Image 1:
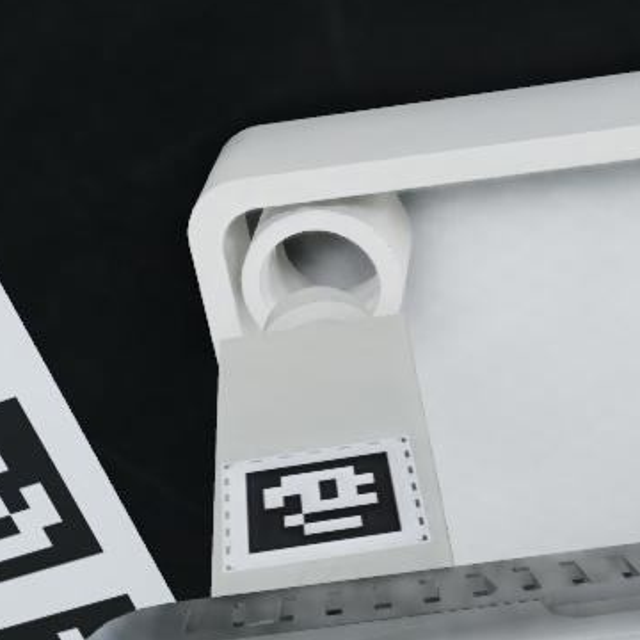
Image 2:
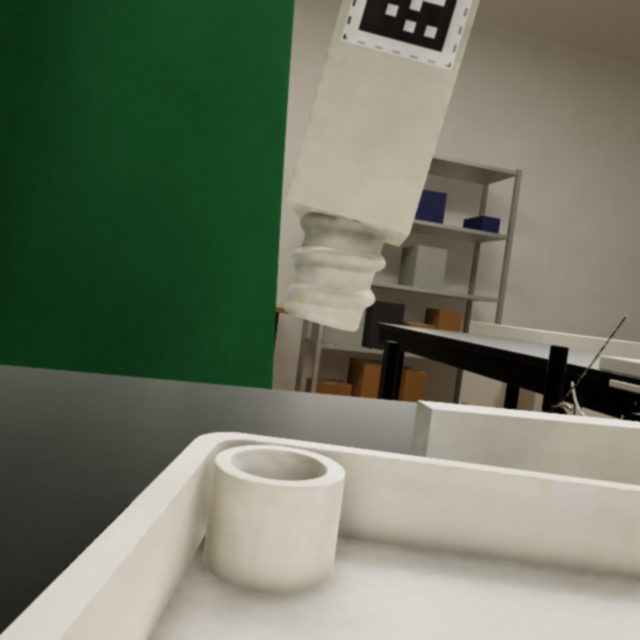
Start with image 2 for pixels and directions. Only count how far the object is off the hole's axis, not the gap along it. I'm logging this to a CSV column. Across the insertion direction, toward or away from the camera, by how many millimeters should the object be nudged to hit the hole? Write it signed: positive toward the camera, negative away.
6.9

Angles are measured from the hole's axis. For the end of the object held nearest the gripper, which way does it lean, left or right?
right

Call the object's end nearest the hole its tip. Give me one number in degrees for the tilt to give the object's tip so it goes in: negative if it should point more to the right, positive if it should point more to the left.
-9.0°

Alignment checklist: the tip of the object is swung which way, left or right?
left

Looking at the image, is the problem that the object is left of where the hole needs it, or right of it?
It's right of it.

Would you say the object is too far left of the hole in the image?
No

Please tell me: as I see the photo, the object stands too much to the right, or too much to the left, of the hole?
Too much to the right
